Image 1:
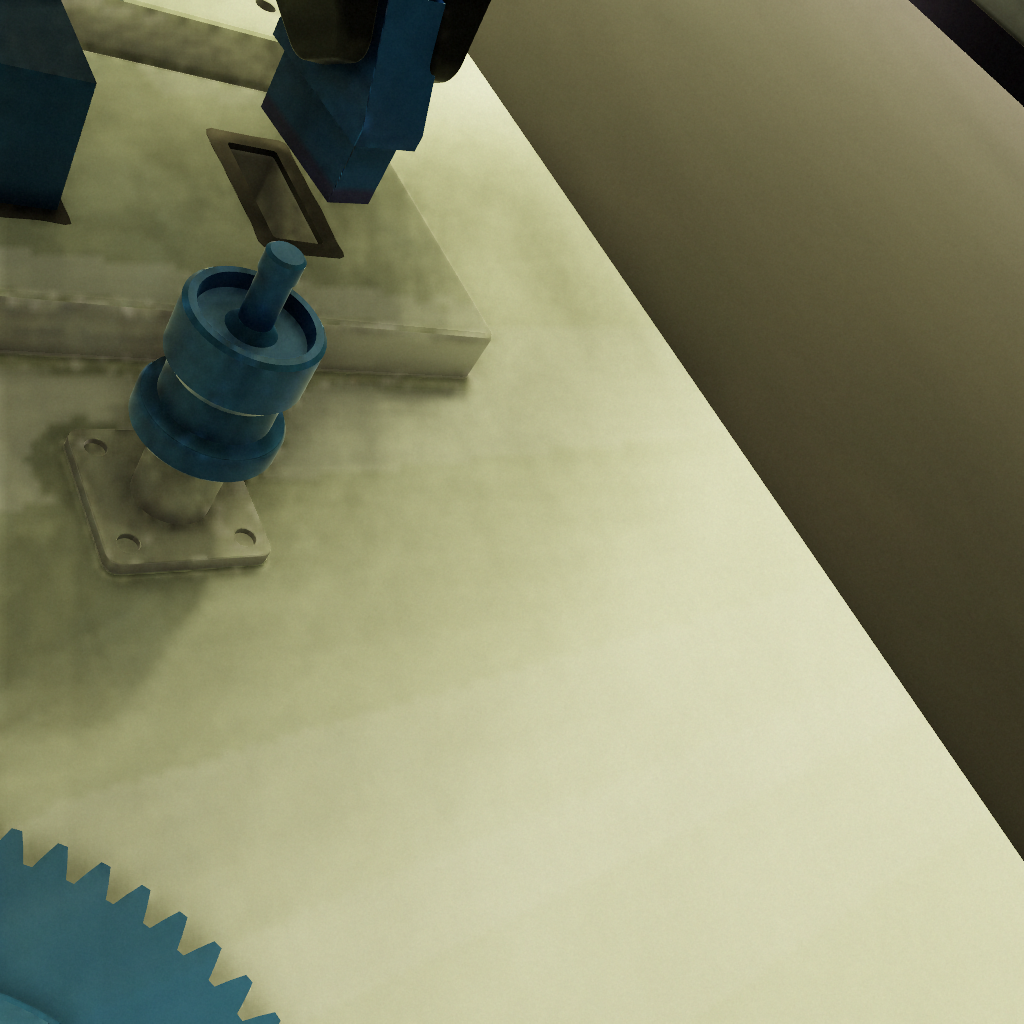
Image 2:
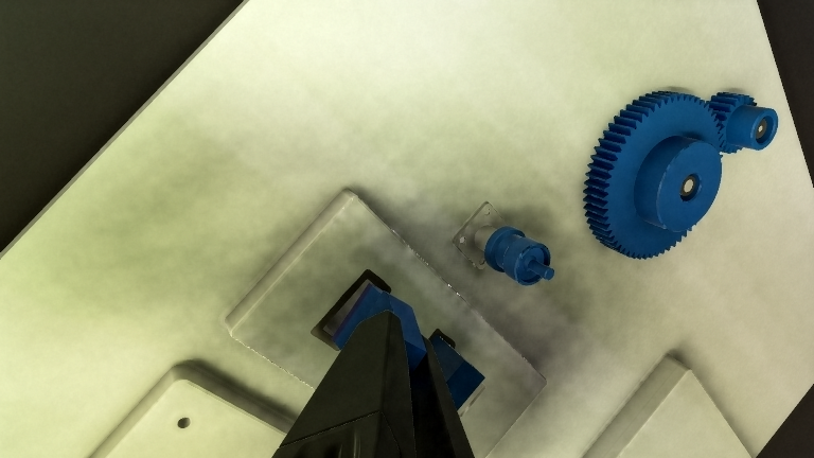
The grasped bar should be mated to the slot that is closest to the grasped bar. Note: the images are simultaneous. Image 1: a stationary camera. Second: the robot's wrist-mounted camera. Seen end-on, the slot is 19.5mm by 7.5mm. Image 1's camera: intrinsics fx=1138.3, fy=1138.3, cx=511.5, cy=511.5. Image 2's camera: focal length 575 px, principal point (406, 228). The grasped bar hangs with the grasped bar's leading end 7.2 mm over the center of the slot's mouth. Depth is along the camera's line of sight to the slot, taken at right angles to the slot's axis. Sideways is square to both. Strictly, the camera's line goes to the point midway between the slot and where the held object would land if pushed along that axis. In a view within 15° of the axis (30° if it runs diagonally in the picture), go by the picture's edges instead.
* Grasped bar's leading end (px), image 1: (314, 154)
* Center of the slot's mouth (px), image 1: (274, 192)
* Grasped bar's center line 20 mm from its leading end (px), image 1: (378, 18)
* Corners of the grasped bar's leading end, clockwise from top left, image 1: (260, 106), (302, 110), (368, 204), (327, 202)
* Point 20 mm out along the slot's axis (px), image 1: (334, 61)
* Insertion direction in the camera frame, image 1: [-0.49, 0.63, 0.61]
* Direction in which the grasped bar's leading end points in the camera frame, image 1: [-0.49, 0.62, 0.62]
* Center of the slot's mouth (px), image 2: (352, 310)
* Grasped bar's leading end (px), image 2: (358, 315)
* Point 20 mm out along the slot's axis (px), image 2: (382, 343)
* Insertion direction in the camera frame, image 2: [-0.47, -0.32, 0.82]
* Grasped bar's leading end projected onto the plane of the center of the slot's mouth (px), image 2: (348, 304)
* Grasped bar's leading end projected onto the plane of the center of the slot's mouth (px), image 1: (293, 198)

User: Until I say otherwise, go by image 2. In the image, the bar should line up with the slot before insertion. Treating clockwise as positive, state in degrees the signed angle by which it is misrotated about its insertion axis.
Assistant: -9°

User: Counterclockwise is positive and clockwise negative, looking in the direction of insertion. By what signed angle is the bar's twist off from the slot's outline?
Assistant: +9°

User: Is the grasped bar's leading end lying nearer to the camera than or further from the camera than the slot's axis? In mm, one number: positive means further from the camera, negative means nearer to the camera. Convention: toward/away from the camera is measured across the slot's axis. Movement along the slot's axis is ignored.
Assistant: -2.6

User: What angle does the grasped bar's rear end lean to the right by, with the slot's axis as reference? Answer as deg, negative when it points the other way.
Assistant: 1
